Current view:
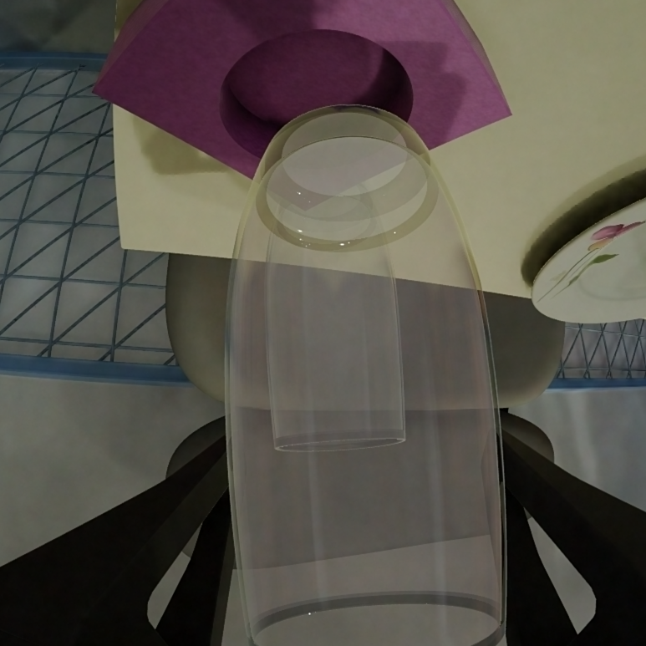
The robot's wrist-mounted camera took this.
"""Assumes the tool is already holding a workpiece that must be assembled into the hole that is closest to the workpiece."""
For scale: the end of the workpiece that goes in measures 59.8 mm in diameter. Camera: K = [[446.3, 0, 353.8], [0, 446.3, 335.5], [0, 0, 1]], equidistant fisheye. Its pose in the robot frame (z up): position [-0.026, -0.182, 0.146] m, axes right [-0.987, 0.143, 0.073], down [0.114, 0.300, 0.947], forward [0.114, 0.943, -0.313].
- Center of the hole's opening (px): (316, 108)
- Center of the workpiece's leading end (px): (344, 158)
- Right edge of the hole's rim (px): (412, 104)
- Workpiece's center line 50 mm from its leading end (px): (354, 298)
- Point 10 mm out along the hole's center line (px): (317, 130)
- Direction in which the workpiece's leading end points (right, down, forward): [-0.06, -0.94, 0.34]
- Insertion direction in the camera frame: [-0.07, -0.95, 0.31]
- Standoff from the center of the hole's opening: 12 mm
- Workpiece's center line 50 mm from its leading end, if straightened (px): (356, 300)
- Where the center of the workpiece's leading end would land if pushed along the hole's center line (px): (342, 132)
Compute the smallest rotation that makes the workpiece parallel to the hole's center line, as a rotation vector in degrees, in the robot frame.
[-2, 0, 0]
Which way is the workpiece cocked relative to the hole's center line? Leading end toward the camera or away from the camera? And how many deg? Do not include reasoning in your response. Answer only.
Away, 2°
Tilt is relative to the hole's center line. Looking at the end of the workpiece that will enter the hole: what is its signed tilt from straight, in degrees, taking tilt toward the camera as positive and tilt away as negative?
-2°
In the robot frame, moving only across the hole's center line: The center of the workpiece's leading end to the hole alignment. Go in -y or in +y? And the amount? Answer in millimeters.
-y, 13 mm
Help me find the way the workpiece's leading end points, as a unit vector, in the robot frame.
[-0.01, 0.03, -1.00]
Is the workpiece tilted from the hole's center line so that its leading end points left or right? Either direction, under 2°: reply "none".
none
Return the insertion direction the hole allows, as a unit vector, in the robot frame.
[0.00, 0.00, -1.00]
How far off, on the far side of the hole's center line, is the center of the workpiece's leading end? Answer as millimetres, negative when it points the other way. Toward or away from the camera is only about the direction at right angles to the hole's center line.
12
